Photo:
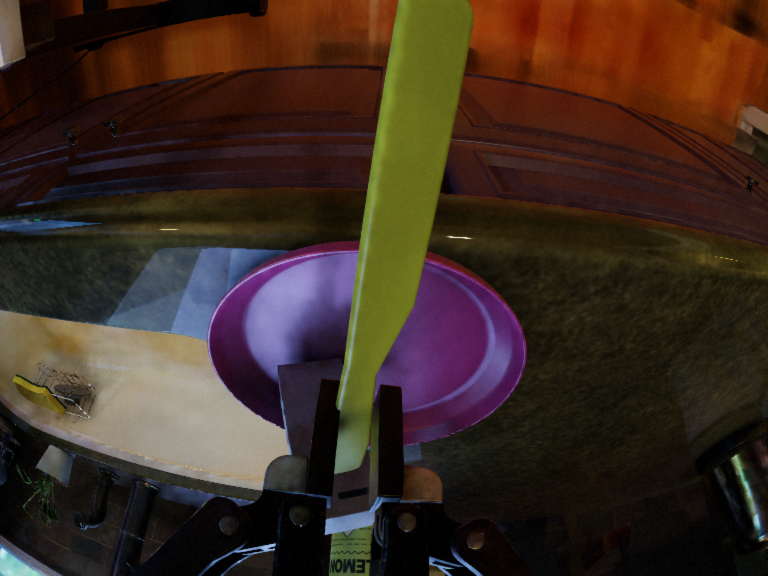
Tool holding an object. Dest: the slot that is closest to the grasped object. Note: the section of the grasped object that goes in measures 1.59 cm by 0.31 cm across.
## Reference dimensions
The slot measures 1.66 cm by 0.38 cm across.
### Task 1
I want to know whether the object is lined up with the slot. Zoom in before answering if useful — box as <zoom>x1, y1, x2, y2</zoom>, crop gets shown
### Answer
<zoom>280, 420, 380, 520</zoom>
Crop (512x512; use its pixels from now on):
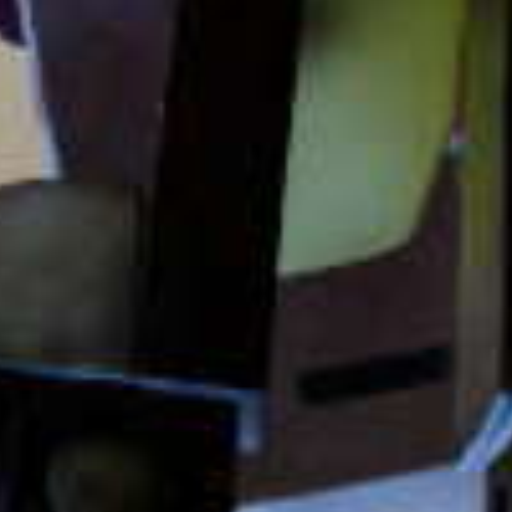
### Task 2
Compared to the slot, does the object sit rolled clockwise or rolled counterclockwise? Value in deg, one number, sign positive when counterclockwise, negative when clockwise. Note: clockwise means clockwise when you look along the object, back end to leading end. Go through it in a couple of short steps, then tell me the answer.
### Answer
Across its leading end, its midline runs from [266, 267] to [392, 239]
Matched to the slot, that would run from [265, 265] to [393, 241]
So it's rolled about 2° counterclockwise
Answer: 2
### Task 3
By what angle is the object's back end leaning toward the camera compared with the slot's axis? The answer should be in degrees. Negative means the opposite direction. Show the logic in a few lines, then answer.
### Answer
If it were straight, the object would be seen about 21° from end-on
It's seen about 19° from end-on
Its back end leans 21 - 19 = 2° toward the camera, so its leading end points away from the camera
Answer: 2
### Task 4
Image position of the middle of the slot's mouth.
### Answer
[382, 375]
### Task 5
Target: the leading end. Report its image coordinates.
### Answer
[329, 253]
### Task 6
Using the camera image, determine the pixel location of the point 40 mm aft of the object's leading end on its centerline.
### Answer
[362, 69]
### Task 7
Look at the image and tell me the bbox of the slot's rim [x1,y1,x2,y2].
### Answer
[294, 341, 469, 409]
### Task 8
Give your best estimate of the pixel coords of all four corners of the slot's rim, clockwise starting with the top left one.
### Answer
[294, 373], [458, 341], [469, 375], [303, 409]
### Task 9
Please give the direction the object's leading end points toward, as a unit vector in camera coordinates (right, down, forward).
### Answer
[-0.15, 0.73, 0.67]
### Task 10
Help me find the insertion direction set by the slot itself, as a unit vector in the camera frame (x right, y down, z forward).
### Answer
[-0.17, 0.74, 0.65]
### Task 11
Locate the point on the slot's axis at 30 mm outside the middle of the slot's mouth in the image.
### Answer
[418, 278]
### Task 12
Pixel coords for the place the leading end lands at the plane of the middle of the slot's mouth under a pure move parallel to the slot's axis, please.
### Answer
[309, 337]
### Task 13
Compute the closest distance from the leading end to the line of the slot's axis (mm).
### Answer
8.0 mm
